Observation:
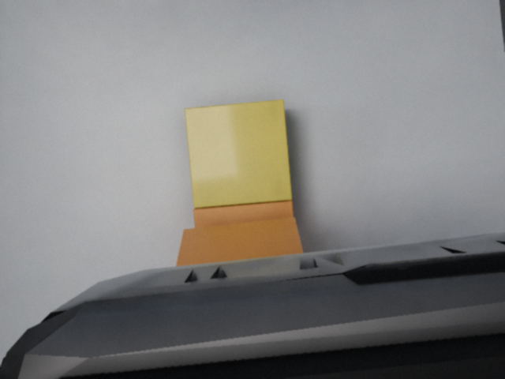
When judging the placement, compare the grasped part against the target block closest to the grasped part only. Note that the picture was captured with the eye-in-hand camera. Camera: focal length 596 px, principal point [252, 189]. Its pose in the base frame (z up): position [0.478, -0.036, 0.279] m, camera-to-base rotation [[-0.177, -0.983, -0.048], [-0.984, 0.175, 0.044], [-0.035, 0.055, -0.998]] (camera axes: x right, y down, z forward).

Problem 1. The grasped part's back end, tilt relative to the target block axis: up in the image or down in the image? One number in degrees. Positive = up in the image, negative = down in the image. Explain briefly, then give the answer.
Leading end at [245, 272]
10 mm back along its center line: [245, 286]
If it were straight, that would be at [243, 278]
The difference has a component of 7.9 px down in the image
At about 2.82 px/mm, that's 7.9 / 2.82 = 2.8 mm
Its back end leans asin(2.8 / 10) = 16° that way, so its leading end points up in the image
So: -16

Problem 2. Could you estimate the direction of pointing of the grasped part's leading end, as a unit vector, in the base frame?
[0.29, 0.01, -0.96]

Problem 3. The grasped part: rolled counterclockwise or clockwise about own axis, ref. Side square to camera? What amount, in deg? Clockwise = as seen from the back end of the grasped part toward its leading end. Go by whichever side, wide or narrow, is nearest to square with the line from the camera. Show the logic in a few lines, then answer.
Across its leading end, its midline runs from [191, 278] to [299, 266]
Square to the camera, that would run from [190, 274] to [299, 271]
So it's rolled about 5° counterclockwise
So: Counterclockwise, 5 deg

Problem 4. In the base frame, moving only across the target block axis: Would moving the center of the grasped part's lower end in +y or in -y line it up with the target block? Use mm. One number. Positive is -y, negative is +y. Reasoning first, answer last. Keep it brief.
Move right ≈ -0.4 mm, along [-0.18, -0.98, 0.00]
Move down in the image ≈ -3.1 mm, along [-0.98, 0.18, 0.00]
y: -0.4 × -0.98 + -3.1 × 0.18 = -0.2 mm
So: 0.2

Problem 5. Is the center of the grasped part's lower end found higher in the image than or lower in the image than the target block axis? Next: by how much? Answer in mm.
Lower, 3.1 mm

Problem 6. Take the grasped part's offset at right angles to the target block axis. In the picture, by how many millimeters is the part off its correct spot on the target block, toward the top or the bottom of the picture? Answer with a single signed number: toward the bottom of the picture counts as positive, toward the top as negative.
+3.1 mm

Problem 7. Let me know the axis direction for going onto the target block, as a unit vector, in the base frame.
[0.00, 0.00, -1.00]

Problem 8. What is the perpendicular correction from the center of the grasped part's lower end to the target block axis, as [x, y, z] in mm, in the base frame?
[3.2, -0.2, 0.0]

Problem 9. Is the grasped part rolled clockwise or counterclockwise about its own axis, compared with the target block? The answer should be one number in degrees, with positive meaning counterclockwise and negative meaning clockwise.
1

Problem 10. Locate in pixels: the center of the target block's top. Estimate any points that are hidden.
[246, 254]

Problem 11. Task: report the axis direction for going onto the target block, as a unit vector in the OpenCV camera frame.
[0.04, -0.06, 1.00]

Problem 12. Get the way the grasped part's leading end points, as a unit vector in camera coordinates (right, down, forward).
[-0.02, -0.33, 0.94]

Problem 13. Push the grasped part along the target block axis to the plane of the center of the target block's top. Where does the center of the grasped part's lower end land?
[247, 262]

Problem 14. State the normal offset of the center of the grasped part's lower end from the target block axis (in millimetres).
3.2 mm

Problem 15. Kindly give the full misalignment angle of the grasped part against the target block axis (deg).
17 deg
